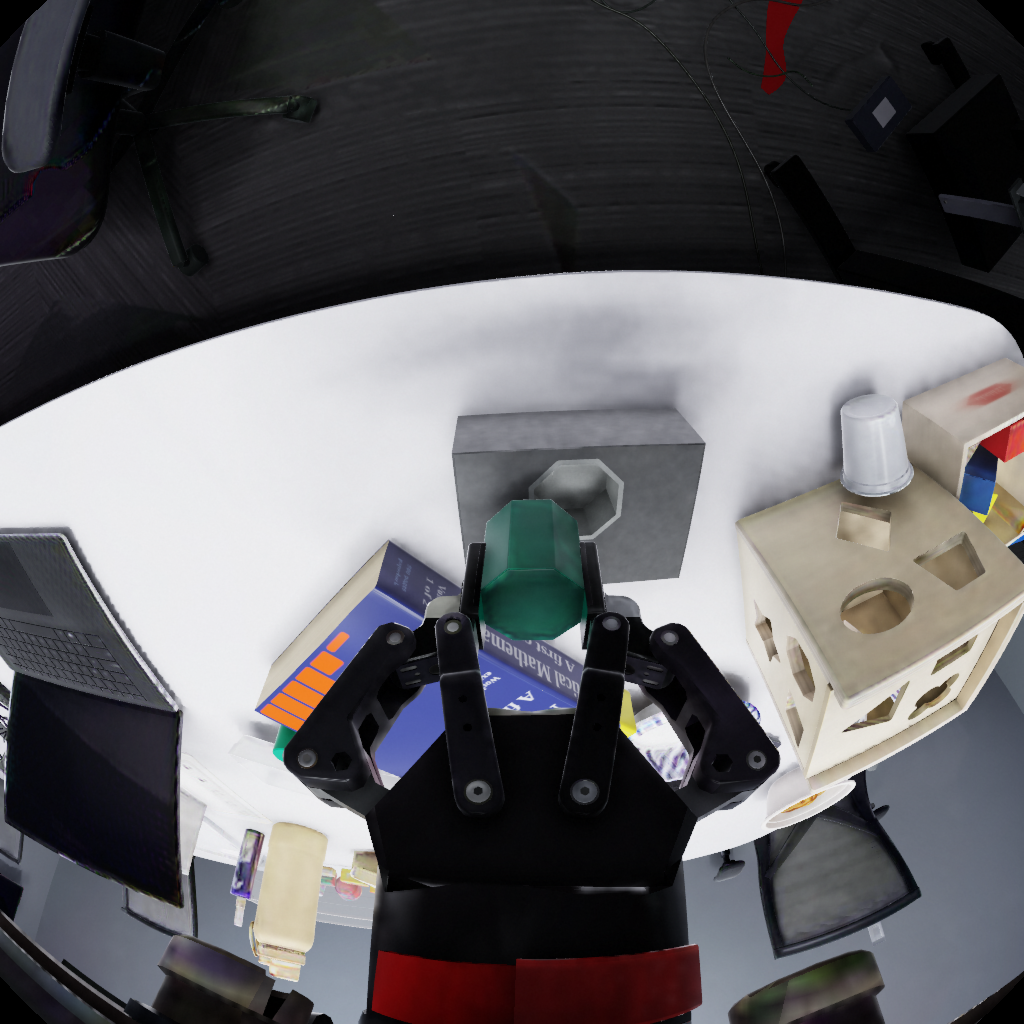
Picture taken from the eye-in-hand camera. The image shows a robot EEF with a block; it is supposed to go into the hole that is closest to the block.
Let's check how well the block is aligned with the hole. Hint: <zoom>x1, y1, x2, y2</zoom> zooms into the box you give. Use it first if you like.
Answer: <zoom>380, 360, 660, 640</zoom>
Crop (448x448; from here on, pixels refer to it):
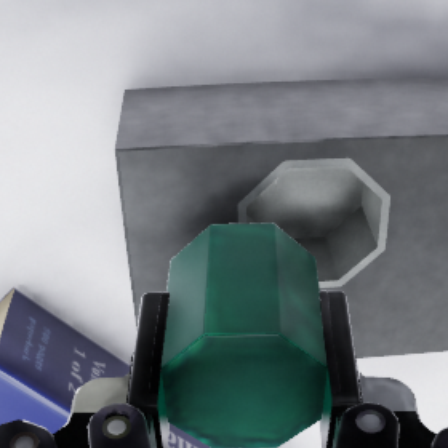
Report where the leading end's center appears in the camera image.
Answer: [243, 281]
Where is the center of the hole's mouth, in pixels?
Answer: [314, 227]
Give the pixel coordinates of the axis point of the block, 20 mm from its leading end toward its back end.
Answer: [244, 334]
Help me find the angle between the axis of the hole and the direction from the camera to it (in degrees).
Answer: 34
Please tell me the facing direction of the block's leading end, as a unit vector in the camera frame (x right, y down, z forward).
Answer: [0.02, -0.59, 0.80]
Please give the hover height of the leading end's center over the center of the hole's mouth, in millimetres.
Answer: 23.0
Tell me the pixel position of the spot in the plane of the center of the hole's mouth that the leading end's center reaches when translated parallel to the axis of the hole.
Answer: [237, 233]
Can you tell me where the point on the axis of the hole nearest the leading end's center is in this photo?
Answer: [327, 274]
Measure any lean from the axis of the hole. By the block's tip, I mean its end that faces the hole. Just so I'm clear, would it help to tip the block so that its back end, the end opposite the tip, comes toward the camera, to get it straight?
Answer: Yes
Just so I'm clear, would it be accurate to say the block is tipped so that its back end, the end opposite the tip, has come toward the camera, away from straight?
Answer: No
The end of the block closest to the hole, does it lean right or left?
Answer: It leans right.
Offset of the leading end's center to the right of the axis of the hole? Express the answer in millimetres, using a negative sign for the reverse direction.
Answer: -21.9
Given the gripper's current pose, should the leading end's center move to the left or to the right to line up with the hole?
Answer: right
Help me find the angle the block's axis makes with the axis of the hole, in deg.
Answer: 4
